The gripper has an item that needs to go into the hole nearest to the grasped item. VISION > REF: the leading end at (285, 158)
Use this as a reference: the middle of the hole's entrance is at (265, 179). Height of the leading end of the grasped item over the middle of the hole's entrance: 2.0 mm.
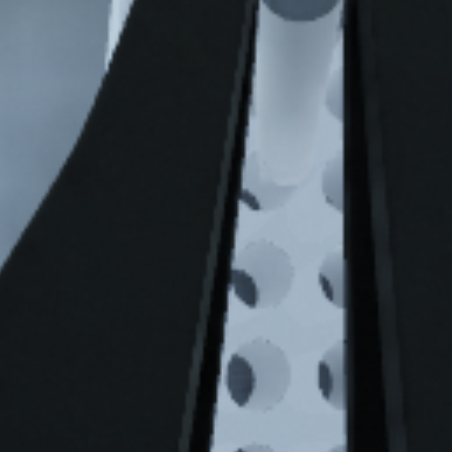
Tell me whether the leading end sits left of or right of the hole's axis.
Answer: Right
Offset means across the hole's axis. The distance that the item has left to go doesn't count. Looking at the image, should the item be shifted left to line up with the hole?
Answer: Yes
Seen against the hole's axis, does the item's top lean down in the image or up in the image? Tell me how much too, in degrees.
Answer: 0°
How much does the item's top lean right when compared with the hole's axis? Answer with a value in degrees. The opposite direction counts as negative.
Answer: -7
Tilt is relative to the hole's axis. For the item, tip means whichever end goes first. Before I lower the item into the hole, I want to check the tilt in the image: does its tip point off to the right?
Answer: Yes
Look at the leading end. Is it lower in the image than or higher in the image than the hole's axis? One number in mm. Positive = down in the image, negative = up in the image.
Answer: -3
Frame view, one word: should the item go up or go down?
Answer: down
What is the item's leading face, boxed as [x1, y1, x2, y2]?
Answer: [257, 130, 312, 187]
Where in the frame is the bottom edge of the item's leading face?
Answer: (284, 187)
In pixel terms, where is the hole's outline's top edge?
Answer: (266, 147)
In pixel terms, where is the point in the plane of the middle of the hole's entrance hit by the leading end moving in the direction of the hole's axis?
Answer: (283, 160)
